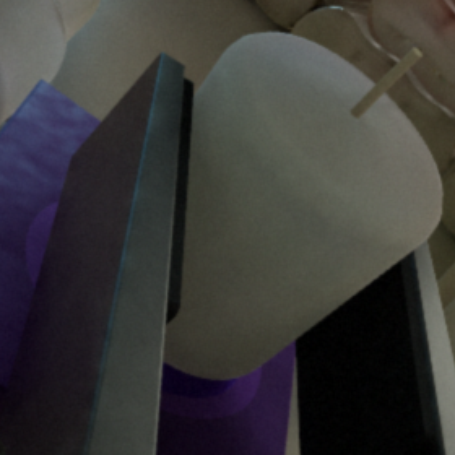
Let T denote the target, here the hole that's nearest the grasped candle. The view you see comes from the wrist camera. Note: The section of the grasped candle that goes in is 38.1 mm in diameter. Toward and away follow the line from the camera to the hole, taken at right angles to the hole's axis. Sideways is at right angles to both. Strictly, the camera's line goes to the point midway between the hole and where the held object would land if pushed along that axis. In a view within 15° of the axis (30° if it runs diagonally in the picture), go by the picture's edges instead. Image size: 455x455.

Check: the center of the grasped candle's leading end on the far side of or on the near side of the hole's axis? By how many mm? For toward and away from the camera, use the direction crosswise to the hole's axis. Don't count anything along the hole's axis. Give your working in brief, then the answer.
Lower end at [182, 295], hole at [149, 301]
Gap along the axis ≈ 4.1 mm
Pushed straight in, it lands at [168, 310]
Its miss has a component of 5.6 px to the far side
Scale that way ≈ 3.24 px/mm
Offset = 5.6 / 3.24 = 1.7 mm
Answer: 1.7 mm to the far side

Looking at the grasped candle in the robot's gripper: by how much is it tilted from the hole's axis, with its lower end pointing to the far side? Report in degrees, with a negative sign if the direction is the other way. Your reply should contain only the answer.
8
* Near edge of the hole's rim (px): [101, 353]
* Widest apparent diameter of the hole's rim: 234 px
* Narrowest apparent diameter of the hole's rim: 128 px
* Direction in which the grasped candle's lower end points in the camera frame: [-0.53, 0.58, 0.62]
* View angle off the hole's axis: 57°
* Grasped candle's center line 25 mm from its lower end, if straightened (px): [276, 191]
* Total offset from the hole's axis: 3.8 mm
